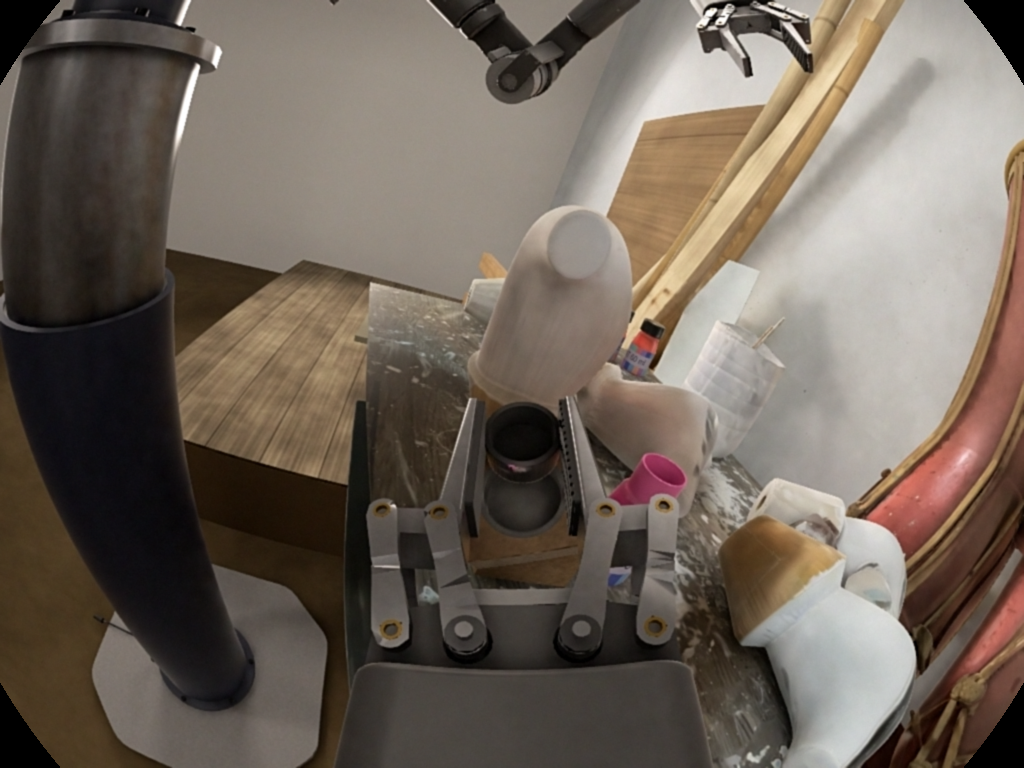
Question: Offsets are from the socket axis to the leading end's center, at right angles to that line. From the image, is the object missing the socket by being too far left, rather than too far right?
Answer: No

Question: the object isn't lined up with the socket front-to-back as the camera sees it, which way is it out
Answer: back, away from the camera

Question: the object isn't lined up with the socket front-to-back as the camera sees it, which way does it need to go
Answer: forward, toward the camera

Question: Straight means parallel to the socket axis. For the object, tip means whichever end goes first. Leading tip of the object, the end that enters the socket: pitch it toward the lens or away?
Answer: Away

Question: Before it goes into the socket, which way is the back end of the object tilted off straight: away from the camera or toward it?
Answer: The back end is tilted 7.2° away from the camera.

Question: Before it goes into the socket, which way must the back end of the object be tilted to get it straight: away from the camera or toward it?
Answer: The back end must be tilted 7.2° toward the camera.

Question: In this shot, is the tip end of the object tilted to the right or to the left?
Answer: It's tilted to the left.

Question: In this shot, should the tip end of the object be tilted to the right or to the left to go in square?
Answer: It should be tilted to the right.
